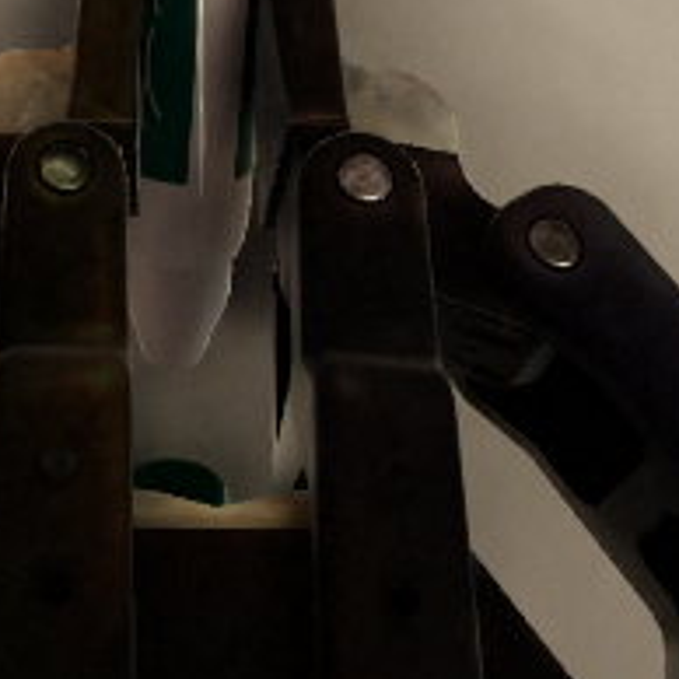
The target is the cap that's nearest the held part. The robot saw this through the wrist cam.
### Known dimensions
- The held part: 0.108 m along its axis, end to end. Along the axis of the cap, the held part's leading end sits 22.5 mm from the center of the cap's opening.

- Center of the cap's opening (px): [170, 491]
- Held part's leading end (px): [171, 353]
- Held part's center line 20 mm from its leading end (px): [181, 218]
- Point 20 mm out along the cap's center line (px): [171, 364]
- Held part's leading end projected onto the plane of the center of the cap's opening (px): [171, 498]
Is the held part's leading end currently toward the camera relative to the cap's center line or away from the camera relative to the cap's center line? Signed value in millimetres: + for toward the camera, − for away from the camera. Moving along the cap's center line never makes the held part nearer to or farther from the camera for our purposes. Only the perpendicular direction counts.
1.6
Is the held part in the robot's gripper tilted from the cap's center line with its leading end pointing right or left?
Left
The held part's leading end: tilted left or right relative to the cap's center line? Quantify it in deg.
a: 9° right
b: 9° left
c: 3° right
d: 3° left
d
